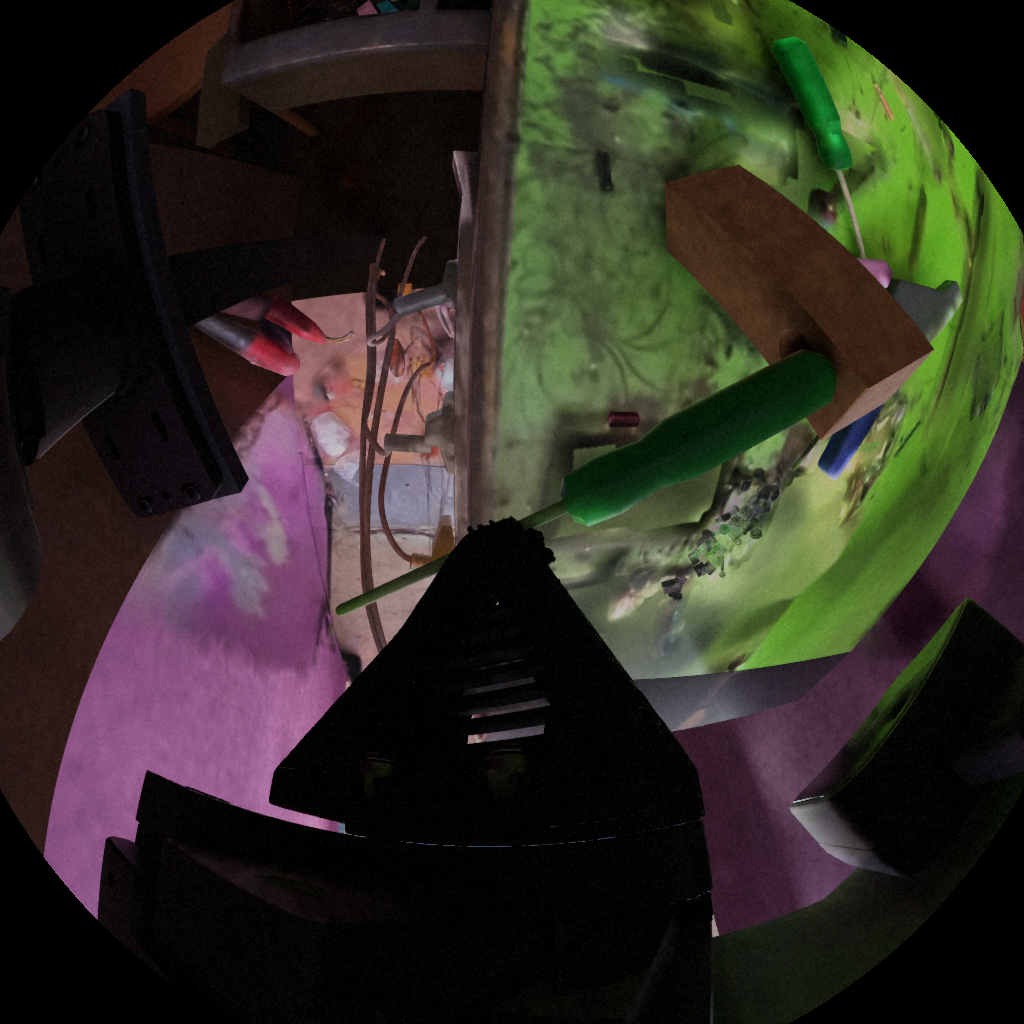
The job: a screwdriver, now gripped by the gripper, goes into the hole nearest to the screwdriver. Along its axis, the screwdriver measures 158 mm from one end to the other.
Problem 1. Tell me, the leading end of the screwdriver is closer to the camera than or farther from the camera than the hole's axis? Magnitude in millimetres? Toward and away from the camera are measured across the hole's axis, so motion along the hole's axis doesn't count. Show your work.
Leading end at (825, 371), hole at (797, 357)
Gap along the axis ≈ 0.5 mm
Pushed straight in, it lands at (826, 370)
Its miss has a component of 20.1 px closer to the camera
Scale that way ≈ 1.86 px/mm
Offset = 20.1 / 1.86 = 10.8 mm
Answer: closer, 10.8 mm
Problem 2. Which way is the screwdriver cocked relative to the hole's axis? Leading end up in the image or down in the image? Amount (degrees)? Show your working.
Leading end at (825, 371)
50 mm back along its center line: (684, 444)
If it were straight, that would be at (684, 442)
The difference has a component of 2.8 px down in the image
At about 4.04 px/mm, that's 2.8 / 4.04 = 0.7 mm
Its rear end leans asin(0.7 / 50) = 1° that way, so its leading end points up in the image
Answer: up, 1 deg
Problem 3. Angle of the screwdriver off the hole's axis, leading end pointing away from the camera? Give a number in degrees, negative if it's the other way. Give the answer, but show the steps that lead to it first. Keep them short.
Leading end at (825, 371)
50 mm back along its center line: (684, 444)
If it were straight, that would be at (684, 442)
The difference has a component of 1.0 px farther from the camera
At about 1.07 px/mm, that's 1.0 / 1.07 = 0.9 mm
Its rear end leans asin(0.9 / 50) = 1° that way, so its leading end points closer to the camera
Answer: -1
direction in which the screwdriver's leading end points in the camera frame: [0.87, -0.44, -0.20]
